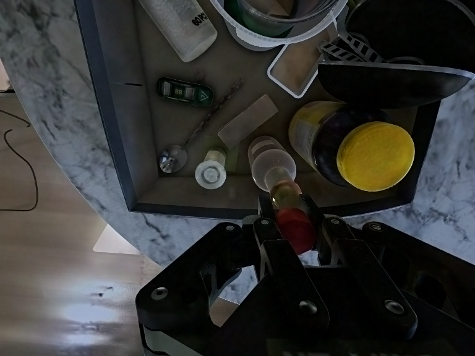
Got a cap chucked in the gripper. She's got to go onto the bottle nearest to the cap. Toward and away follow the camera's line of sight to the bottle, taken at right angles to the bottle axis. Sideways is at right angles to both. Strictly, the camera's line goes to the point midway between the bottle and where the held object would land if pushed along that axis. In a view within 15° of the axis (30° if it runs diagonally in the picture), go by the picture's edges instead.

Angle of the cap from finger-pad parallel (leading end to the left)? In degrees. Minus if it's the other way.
0
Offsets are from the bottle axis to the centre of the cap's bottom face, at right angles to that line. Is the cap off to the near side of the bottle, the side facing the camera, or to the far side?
near
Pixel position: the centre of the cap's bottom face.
(289, 224)
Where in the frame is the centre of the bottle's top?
(290, 206)
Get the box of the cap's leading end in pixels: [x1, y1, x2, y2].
[270, 207, 308, 241]
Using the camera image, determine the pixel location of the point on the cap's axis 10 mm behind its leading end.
(293, 233)
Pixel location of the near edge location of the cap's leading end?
(282, 209)
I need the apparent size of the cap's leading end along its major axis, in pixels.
39
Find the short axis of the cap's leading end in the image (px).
33
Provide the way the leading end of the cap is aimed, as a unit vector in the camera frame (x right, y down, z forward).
[-0.01, -0.32, 0.95]
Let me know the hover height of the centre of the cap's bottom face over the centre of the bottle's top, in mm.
34
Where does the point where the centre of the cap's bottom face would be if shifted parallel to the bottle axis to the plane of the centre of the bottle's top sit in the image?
(280, 200)
